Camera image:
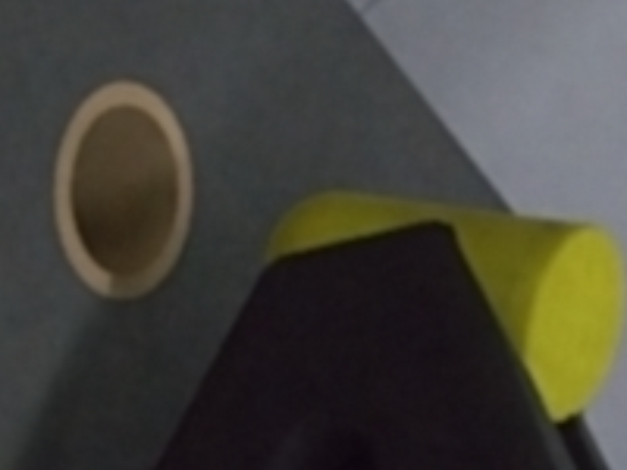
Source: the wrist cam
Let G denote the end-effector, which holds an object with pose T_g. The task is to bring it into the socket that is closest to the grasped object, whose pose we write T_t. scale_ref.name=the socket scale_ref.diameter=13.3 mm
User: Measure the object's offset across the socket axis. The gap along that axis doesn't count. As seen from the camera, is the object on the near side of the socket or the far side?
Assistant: near
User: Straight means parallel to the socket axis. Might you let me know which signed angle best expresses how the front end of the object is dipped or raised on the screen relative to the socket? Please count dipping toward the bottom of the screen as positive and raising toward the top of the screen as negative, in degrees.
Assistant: -10°
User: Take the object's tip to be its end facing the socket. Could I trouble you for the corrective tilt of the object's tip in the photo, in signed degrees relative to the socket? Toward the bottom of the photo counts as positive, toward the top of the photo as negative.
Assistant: +10°
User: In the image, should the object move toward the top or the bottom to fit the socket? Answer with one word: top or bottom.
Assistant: top
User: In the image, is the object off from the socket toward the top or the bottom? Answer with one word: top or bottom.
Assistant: bottom
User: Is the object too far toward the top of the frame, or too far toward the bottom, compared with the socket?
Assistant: Too far toward the bottom
